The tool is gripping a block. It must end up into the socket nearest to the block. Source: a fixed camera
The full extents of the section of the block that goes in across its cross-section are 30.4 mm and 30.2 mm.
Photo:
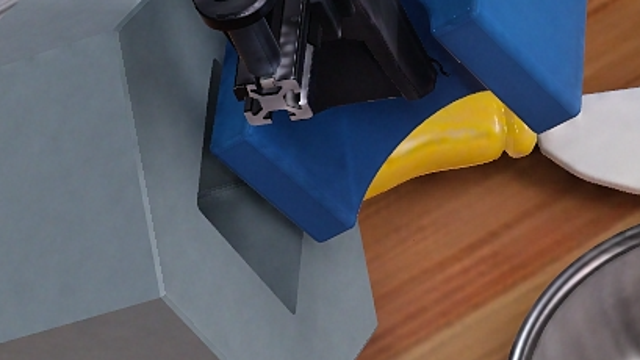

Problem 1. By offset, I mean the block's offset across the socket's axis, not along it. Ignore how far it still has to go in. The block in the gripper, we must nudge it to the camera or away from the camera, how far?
To the camera, 6 mm.
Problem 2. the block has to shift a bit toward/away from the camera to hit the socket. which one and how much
toward, 6 mm
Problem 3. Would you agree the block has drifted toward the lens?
No
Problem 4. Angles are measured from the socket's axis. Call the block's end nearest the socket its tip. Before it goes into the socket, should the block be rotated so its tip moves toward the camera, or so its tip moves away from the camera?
It should be rotated so its tip moves toward the camera.
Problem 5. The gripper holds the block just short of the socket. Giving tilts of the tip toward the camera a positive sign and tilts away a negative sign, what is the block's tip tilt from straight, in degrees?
-8°
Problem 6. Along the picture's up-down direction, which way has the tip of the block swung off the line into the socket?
Downward
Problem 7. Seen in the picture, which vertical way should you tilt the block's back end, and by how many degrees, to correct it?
Down, 8°
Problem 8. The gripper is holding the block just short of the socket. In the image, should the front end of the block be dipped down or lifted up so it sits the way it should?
up
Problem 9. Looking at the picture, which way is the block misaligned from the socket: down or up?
Up
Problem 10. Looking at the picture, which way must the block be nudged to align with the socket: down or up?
Down
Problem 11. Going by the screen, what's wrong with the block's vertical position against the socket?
It's high
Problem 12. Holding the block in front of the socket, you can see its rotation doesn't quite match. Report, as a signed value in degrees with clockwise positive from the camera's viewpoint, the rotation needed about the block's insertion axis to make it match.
-3 degrees
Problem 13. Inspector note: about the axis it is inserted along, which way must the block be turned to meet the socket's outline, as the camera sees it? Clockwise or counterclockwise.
counterclockwise
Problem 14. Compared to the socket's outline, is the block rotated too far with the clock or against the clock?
with
